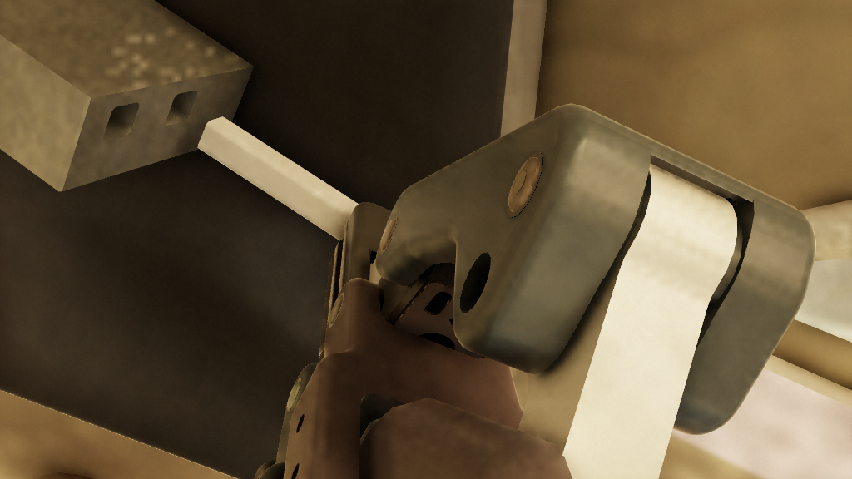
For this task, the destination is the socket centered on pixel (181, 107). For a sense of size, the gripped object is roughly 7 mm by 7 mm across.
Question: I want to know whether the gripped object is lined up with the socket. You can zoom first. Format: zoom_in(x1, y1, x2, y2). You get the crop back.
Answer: zoom_in(100, 50, 330, 280)
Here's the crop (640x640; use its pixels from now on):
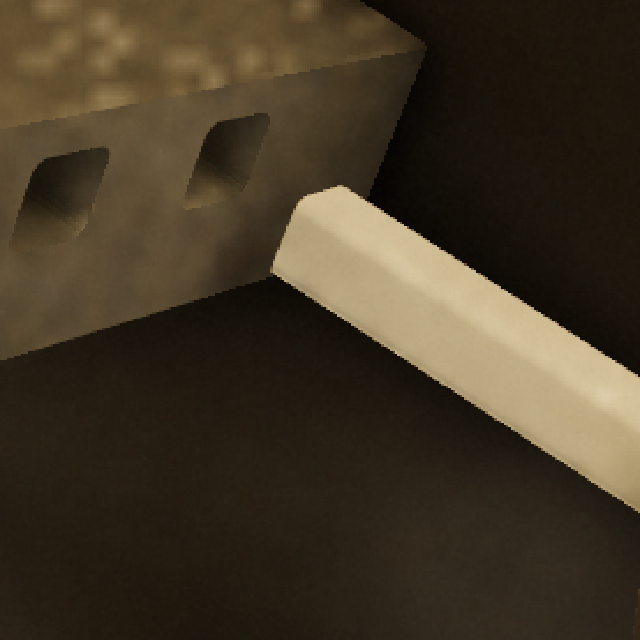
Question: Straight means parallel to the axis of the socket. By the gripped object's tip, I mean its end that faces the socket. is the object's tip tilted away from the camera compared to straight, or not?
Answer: no
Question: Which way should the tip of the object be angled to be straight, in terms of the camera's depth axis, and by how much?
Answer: Away from the camera, 3°
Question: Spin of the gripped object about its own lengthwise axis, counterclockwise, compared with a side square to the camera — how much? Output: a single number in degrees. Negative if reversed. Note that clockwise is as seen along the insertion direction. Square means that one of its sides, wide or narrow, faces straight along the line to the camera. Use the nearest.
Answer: 27
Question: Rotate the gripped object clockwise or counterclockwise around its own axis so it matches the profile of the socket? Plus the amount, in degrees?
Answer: 2° counterclockwise
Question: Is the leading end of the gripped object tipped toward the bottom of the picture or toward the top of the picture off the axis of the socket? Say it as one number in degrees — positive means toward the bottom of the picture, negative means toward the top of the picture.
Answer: 1
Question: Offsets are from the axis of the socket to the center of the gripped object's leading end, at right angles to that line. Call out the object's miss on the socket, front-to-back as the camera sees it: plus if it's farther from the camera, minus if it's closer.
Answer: +6 mm
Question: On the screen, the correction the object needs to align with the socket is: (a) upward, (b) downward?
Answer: (a) upward
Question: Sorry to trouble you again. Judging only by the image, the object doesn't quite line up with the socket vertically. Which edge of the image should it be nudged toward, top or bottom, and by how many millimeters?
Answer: Top, 1 mm
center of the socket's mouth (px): (226, 160)
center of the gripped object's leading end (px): (308, 229)
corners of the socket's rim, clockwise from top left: (210, 123), (274, 110), (242, 195), (178, 212)
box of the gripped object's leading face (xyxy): [267, 183, 348, 276]
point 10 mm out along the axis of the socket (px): (330, 231)
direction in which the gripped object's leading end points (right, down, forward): [-0.83, -0.54, 0.12]
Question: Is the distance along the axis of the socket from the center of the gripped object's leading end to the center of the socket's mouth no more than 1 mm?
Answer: no
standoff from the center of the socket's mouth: 5 mm
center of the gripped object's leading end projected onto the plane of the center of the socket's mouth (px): (254, 192)
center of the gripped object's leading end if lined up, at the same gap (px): (283, 199)
